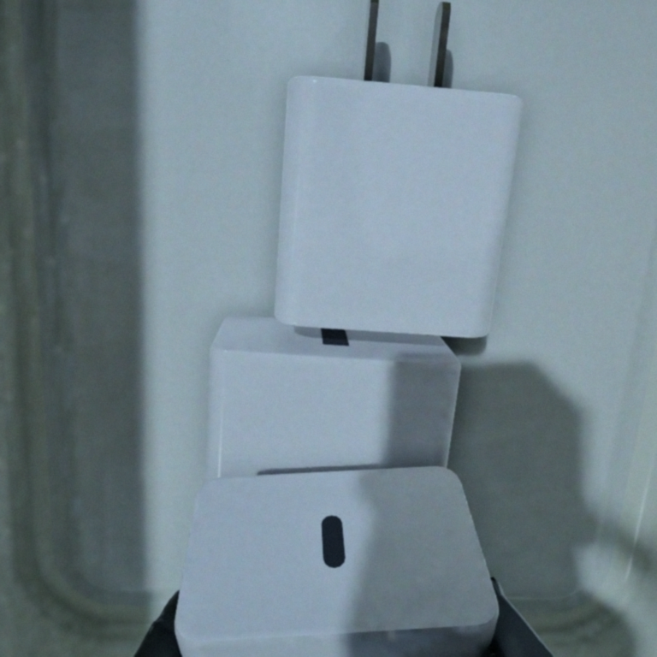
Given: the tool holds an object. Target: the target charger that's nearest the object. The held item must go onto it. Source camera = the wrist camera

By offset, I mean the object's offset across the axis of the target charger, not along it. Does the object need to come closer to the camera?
Yes.
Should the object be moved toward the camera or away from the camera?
toward the camera
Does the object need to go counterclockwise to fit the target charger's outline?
No
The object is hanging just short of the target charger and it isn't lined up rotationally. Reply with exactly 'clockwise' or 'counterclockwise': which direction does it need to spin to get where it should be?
clockwise
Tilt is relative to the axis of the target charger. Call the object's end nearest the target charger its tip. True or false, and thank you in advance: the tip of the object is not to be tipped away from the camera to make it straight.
False
